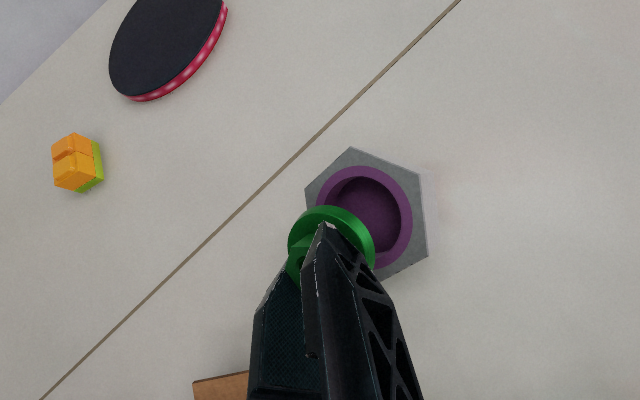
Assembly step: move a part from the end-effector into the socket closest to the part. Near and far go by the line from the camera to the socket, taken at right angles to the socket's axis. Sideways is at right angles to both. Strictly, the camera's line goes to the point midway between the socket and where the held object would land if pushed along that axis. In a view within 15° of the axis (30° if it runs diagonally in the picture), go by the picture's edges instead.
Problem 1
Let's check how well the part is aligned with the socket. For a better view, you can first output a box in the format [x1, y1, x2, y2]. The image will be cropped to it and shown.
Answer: [260, 130, 450, 320]
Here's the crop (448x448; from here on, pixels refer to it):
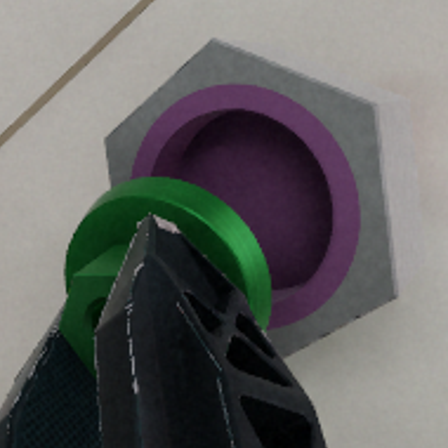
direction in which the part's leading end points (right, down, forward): [0.43, -0.23, 0.87]

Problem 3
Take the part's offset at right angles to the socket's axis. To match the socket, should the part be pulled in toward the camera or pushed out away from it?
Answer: Pulled in

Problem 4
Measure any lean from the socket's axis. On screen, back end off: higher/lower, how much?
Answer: Lower, 8.7°

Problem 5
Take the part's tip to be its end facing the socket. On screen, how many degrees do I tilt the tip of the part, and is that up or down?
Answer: 8.7°, down
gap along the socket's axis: 21 mm
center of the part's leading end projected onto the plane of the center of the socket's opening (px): (214, 254)

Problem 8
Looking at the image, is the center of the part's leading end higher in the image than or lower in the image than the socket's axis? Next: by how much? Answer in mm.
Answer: lower, 7 mm

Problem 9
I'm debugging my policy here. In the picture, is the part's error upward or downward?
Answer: Downward

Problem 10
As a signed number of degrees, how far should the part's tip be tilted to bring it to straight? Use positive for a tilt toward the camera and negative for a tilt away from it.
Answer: +2.7°
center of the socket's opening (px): (233, 209)
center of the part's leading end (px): (167, 279)
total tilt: 9.1°
